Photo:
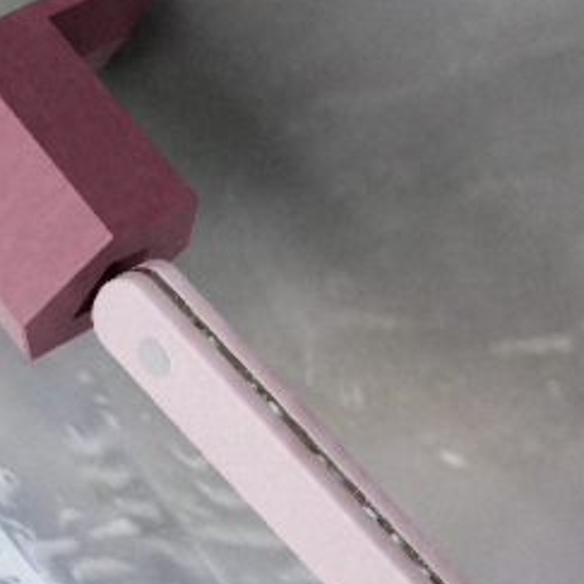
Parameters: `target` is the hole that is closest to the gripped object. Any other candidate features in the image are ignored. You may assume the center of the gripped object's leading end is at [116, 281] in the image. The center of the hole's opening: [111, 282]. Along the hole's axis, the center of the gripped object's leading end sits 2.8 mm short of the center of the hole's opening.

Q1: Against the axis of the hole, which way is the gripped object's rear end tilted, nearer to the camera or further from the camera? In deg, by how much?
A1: 3° nearer

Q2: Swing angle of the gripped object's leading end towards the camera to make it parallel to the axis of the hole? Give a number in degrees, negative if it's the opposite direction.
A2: 3

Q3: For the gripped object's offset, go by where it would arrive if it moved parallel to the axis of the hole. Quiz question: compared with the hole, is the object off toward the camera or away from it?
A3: Toward it

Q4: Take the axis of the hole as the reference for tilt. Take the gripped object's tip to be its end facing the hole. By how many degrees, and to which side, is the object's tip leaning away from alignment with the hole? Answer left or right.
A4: 3 degrees, left

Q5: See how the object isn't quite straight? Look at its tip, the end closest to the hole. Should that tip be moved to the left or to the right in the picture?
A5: Right

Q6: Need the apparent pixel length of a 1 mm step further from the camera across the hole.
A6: 1.9

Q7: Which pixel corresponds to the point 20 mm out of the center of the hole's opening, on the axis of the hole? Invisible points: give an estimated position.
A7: [202, 395]

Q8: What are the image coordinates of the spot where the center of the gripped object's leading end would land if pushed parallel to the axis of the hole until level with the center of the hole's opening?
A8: [103, 265]
